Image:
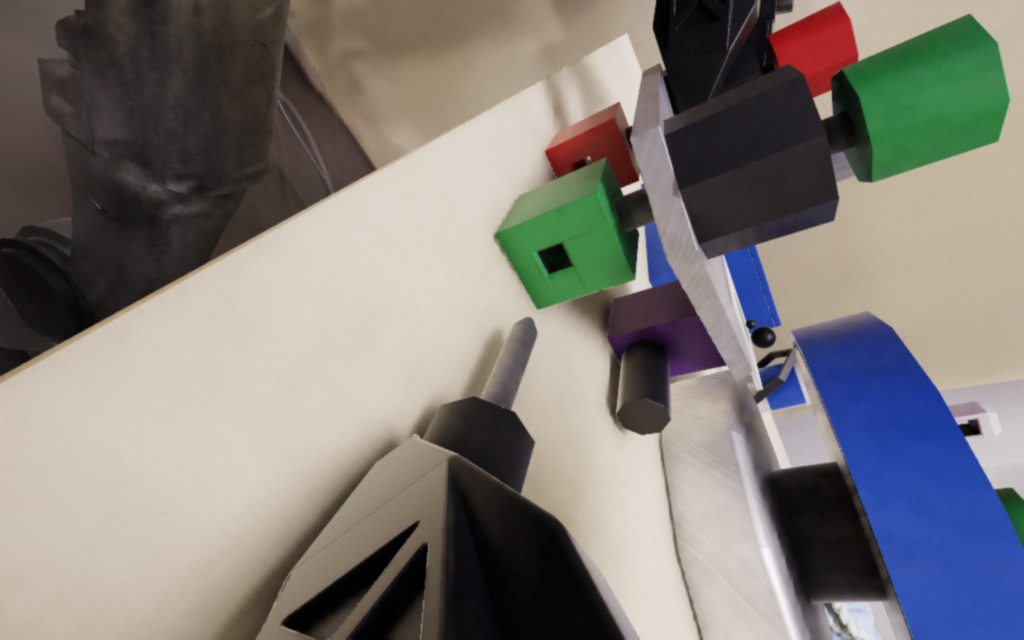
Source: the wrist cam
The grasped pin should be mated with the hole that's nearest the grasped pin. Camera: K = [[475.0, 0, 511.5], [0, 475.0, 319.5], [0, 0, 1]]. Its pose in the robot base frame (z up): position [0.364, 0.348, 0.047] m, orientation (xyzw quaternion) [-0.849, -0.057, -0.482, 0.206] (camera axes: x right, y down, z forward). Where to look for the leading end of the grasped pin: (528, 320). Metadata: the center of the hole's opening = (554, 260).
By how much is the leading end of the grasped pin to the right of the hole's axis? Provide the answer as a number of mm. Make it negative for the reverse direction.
-0.3

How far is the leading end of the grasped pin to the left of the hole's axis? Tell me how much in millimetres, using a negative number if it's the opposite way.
0.3

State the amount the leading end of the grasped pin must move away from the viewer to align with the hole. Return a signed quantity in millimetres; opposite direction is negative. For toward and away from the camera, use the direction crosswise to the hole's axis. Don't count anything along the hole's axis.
-1.5

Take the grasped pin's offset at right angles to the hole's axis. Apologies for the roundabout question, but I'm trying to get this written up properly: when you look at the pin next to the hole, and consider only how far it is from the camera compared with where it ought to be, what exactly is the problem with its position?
It's too far from the camera

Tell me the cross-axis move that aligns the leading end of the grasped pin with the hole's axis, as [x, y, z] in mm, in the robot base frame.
[-0.7, 0.5, 1.3]

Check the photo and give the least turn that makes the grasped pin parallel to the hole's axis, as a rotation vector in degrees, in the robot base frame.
[0, 0, 0]

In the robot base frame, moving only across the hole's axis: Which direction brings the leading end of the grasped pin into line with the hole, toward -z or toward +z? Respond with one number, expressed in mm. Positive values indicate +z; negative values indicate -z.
1.3
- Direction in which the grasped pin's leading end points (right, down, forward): [0.25, -0.55, 0.80]

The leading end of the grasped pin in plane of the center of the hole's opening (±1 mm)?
No
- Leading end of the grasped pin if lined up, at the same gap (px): (532, 314)
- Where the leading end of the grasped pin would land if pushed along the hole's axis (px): (550, 265)
